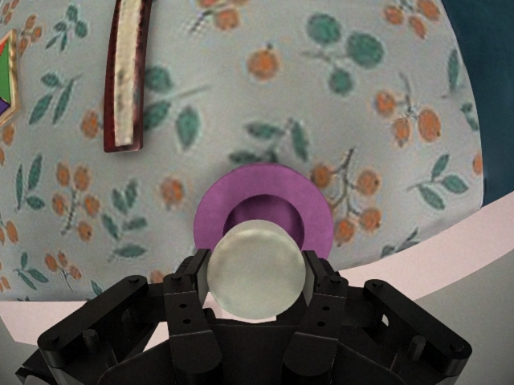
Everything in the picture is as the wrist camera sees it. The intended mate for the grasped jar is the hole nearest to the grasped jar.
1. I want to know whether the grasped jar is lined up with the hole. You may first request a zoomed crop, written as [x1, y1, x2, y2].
[180, 170, 350, 340]
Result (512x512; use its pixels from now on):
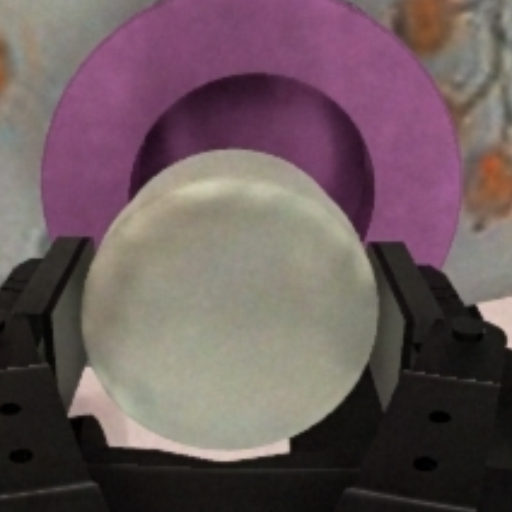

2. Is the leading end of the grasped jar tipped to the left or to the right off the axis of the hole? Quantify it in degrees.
Left, 1 degree

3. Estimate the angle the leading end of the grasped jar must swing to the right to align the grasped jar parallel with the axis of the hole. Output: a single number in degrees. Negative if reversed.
1

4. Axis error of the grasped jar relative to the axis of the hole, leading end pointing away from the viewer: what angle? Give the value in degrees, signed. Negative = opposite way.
1

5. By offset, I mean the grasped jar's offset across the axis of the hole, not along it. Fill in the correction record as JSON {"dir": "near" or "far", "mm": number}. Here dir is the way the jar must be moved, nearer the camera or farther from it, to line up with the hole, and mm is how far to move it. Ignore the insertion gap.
{"dir": "near", "mm": 8}

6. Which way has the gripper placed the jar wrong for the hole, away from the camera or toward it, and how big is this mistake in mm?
Away from the camera, 8 mm.
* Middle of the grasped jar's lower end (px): (229, 265)
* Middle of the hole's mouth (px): (251, 199)
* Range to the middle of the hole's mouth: 18.4 cm
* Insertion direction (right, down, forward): [0.03, -0.17, 0.99]
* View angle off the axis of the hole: 19 degrees
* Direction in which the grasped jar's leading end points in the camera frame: [0.02, -0.15, 0.99]
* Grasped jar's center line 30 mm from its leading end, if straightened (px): (224, 333)
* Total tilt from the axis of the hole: 1 degree
